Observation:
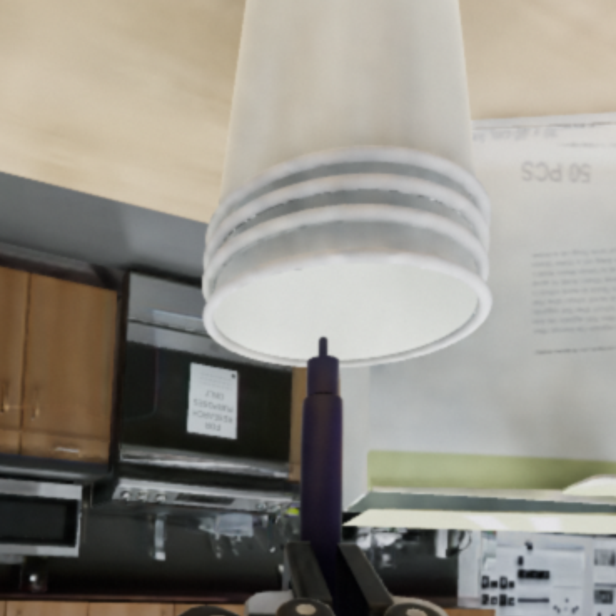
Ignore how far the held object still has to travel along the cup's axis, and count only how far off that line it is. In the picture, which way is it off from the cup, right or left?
left

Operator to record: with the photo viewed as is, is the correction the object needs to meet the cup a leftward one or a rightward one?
Rightward

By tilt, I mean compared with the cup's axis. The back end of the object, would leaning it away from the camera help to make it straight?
Yes
